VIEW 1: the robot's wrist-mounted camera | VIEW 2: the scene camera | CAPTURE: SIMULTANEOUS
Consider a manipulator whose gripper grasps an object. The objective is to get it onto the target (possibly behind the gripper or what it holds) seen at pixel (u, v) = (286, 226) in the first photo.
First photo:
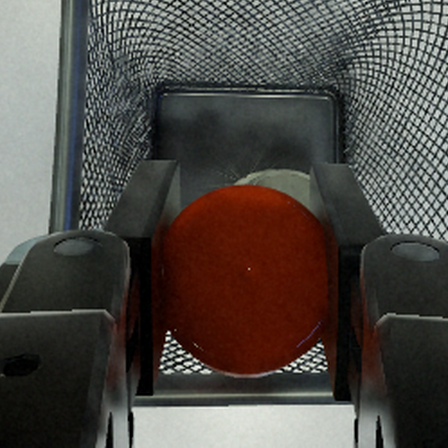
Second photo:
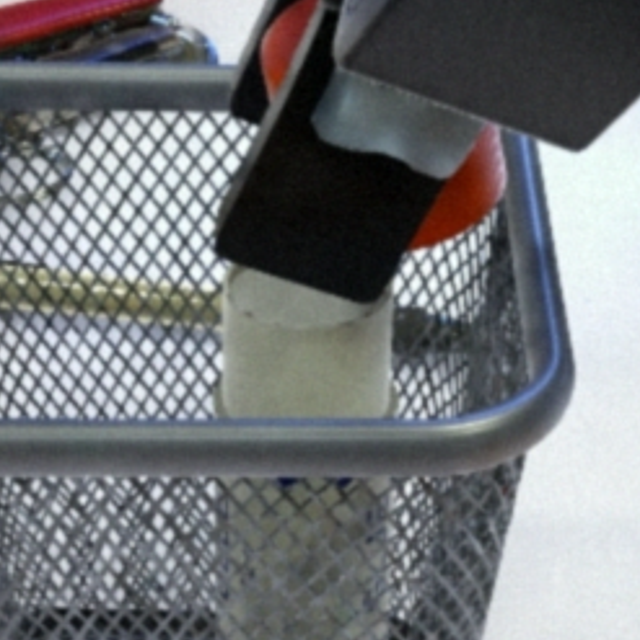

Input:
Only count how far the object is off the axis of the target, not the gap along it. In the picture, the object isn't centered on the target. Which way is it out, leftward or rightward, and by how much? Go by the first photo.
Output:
Leftward, 10.8 mm
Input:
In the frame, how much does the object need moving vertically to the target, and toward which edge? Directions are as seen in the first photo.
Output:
11.7 mm, toward the top edge
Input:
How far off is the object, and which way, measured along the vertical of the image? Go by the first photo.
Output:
11.7 mm toward the bottom
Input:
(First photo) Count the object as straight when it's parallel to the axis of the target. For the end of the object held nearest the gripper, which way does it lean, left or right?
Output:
left
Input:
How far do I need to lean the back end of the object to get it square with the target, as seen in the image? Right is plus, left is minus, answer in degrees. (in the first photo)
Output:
5.5°
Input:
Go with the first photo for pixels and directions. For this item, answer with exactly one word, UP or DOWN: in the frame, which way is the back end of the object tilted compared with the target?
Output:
UP
